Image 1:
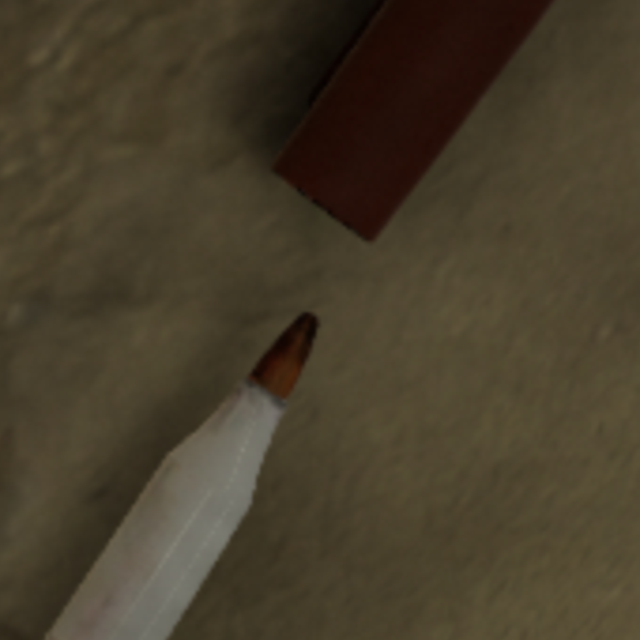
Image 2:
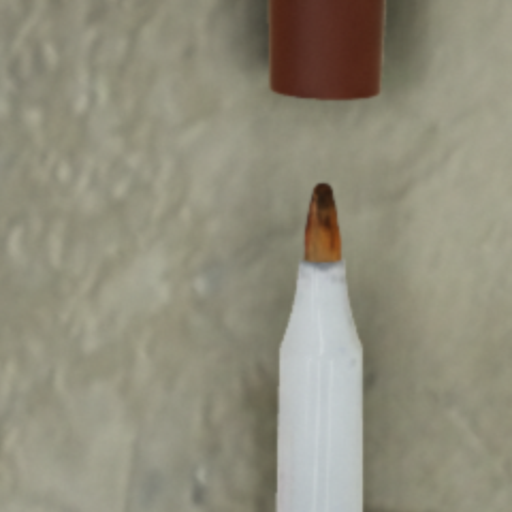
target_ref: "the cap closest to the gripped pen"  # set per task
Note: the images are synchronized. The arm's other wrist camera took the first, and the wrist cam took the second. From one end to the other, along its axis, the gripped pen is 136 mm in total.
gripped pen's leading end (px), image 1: (313, 313)
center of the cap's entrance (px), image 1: (320, 206)
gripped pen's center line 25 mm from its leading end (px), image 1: (148, 573)
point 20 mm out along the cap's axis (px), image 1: (179, 396)
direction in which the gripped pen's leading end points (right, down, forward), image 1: [0.53, -0.85, -0.07]
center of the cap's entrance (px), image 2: (325, 90)
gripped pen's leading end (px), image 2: (322, 183)
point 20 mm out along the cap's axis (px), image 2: (321, 288)
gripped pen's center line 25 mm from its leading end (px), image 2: (320, 439)
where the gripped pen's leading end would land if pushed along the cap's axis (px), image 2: (324, 103)
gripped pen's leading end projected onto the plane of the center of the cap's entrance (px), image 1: (368, 240)
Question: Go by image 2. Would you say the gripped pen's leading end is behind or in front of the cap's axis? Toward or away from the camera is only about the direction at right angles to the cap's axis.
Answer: in front
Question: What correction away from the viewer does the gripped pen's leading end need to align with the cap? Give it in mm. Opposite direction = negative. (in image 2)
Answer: 7.3
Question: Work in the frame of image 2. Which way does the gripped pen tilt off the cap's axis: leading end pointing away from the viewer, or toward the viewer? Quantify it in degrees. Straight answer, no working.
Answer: away, 6°
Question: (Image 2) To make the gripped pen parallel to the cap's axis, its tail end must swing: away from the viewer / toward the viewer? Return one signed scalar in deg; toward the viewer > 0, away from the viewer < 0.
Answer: -6
